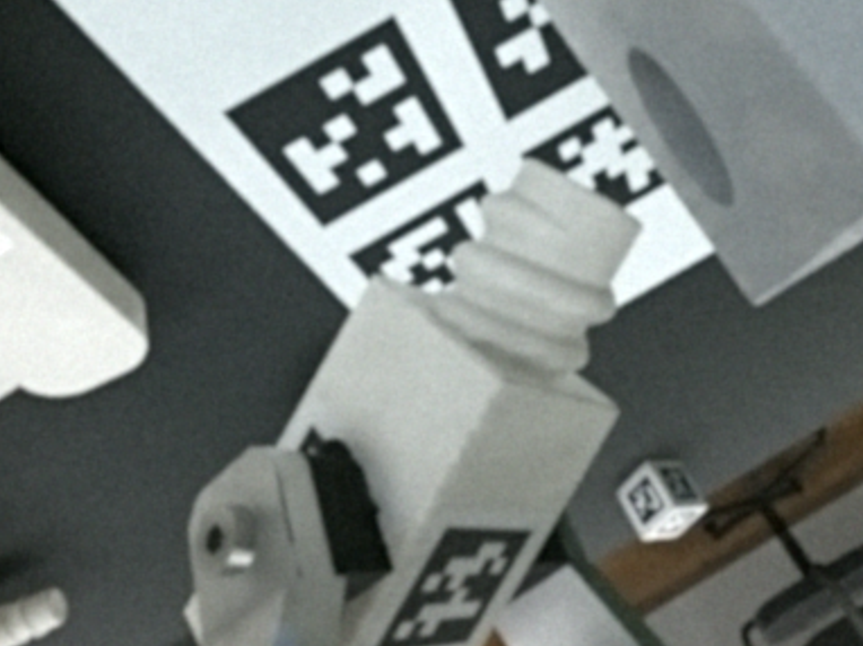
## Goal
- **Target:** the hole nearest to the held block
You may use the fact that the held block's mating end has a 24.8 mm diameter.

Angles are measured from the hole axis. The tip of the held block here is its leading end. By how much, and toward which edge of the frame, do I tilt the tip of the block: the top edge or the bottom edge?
27.7° toward the bottom edge
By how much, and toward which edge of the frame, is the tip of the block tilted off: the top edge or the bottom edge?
27.7° toward the top edge
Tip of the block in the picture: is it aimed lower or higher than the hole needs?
higher
